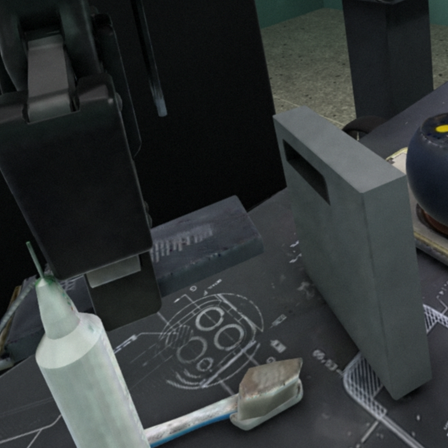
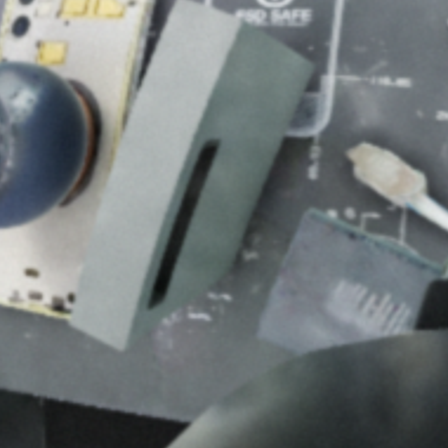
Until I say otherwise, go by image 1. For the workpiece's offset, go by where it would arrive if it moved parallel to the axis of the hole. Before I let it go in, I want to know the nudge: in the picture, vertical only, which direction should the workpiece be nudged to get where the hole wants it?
Up
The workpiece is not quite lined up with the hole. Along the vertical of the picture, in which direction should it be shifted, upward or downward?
Upward
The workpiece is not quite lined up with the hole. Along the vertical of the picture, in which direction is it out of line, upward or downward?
Downward
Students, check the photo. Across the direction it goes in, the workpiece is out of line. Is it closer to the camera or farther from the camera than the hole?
Farther
